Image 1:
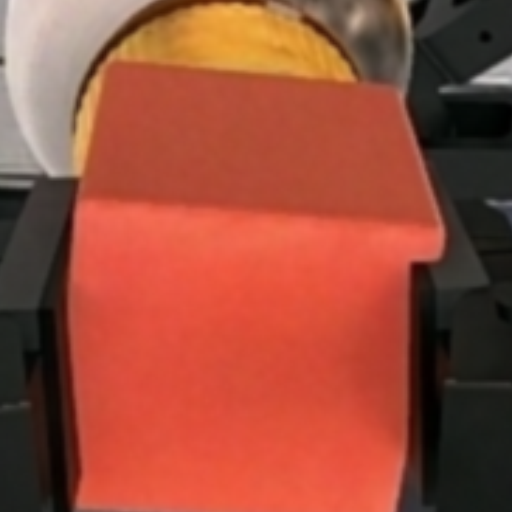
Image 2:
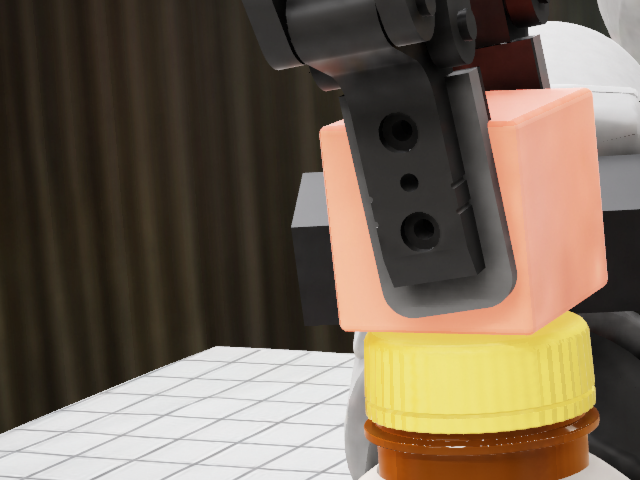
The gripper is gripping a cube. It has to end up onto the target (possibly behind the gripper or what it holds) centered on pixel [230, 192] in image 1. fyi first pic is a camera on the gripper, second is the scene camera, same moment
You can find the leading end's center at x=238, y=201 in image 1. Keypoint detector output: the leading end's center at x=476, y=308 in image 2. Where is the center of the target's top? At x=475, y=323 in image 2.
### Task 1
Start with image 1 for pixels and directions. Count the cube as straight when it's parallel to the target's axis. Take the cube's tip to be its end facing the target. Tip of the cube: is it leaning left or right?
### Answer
Right.
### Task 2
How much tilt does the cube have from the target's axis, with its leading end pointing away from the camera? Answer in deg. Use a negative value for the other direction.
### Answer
1
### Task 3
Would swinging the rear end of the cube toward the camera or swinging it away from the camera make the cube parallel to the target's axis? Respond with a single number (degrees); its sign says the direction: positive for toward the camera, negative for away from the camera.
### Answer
-1
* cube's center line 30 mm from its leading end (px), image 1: x=242, y=346
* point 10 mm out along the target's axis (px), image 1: x=236, y=234
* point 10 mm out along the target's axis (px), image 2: x=472, y=265
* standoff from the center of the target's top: 2 mm
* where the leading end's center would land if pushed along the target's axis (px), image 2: x=477, y=322
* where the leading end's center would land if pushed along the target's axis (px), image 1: x=236, y=192
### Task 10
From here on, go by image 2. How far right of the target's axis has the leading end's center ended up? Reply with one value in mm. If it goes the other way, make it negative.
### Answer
0
